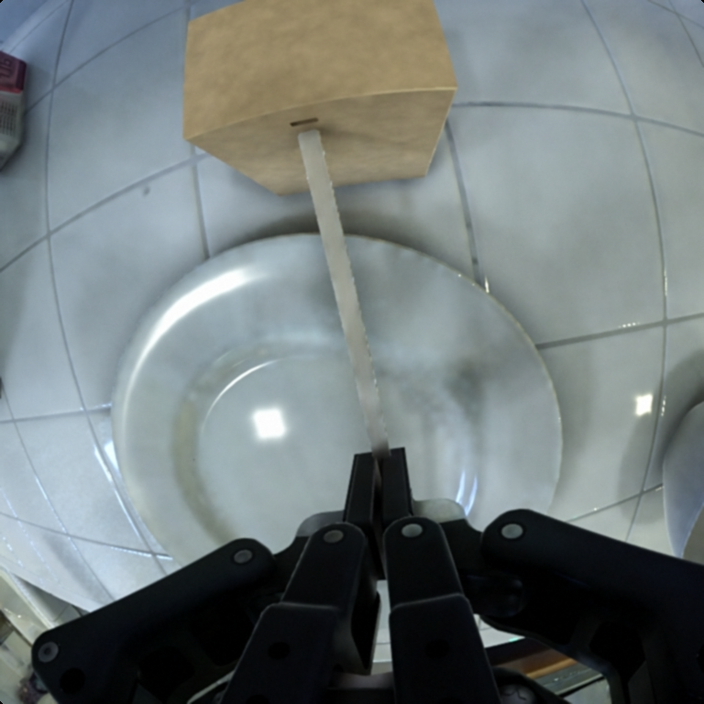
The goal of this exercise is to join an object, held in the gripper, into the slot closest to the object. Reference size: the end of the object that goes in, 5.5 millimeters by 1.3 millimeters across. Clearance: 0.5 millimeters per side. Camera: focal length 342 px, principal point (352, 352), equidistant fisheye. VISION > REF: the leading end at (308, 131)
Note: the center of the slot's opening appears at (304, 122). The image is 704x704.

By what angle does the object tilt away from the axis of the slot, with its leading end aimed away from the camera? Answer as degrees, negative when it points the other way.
-5.8
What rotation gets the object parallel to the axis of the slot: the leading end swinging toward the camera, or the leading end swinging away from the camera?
away
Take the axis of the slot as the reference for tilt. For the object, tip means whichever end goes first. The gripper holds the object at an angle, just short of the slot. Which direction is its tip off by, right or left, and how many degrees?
Left, 6.2 degrees
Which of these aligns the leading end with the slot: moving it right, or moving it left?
left
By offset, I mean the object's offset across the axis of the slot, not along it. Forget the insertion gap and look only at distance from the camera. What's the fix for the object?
Move it toward the camera.
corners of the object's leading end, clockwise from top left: (296, 134), (318, 128), (319, 129), (298, 135)
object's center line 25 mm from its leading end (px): (329, 228)
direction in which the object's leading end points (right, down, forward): [-0.21, -0.92, -0.32]
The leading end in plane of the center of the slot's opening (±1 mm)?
yes
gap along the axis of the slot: 0.8 mm
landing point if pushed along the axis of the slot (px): (307, 129)
